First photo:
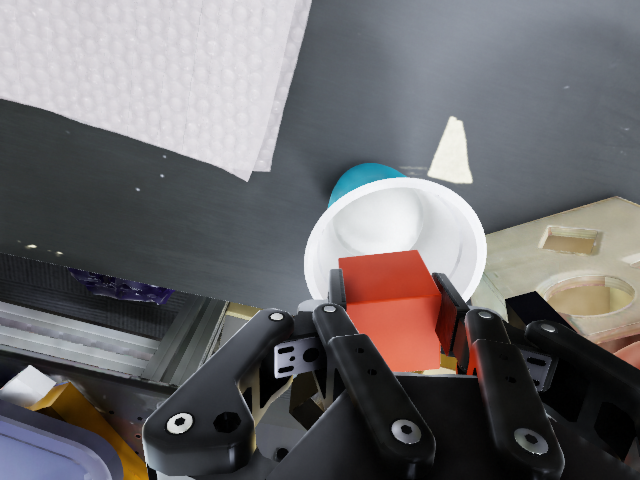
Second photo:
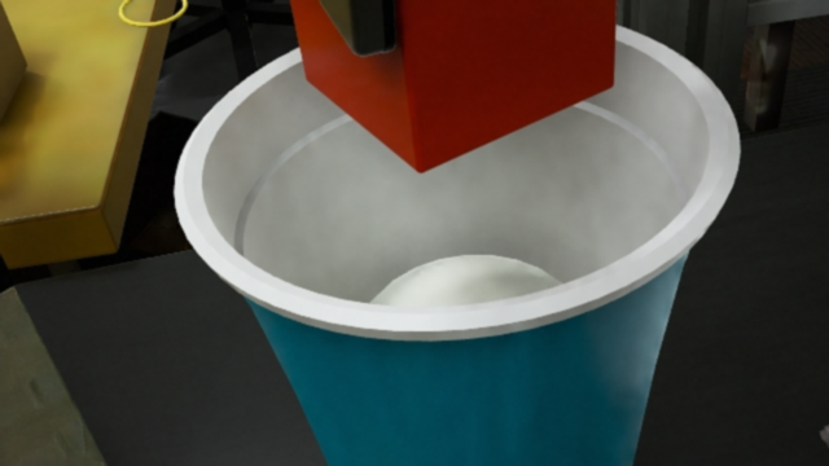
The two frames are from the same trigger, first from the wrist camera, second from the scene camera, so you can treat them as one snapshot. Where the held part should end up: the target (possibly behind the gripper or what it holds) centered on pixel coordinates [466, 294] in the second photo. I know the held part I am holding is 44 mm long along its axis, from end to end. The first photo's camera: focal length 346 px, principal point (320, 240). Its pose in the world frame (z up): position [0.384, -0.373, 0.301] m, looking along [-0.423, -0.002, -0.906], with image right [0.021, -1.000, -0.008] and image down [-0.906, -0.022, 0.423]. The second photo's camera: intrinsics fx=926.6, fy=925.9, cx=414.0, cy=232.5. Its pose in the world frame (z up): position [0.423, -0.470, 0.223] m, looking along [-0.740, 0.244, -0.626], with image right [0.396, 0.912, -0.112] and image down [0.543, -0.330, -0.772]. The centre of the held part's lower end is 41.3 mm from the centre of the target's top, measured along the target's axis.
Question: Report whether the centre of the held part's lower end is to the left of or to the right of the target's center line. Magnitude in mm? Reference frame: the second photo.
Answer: 2 mm right
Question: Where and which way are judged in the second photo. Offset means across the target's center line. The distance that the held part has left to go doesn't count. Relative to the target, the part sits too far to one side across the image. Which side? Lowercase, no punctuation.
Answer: right
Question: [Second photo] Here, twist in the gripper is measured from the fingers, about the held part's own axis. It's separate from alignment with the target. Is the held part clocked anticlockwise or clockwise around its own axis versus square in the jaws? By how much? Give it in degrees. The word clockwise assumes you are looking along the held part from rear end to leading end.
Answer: 10° anticlockwise
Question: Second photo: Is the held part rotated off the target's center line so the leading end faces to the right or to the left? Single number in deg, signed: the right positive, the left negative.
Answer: 0
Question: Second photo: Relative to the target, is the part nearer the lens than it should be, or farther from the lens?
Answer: Farther
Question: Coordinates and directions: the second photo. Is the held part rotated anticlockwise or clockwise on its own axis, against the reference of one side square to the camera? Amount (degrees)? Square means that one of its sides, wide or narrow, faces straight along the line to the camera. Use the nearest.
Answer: 32° anticlockwise
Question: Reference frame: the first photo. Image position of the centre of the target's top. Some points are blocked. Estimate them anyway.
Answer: (383, 235)
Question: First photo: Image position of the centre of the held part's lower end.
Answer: (379, 286)
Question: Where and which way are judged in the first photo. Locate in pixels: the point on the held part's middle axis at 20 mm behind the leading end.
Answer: (385, 307)
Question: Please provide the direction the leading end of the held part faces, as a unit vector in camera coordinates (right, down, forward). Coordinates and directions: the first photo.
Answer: [0.02, -0.43, 0.90]
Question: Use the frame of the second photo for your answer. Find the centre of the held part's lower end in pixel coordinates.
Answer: (454, 84)
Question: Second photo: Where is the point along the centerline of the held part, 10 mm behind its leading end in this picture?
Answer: (450, 38)
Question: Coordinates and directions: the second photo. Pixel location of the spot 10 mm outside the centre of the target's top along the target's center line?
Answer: (462, 258)
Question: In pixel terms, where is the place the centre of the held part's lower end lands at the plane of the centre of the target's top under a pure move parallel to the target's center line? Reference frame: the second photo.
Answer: (470, 246)
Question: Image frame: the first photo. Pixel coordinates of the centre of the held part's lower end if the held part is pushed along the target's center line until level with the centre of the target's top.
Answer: (370, 253)
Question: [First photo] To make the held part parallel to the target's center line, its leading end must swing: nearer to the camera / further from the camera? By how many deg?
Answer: 0°
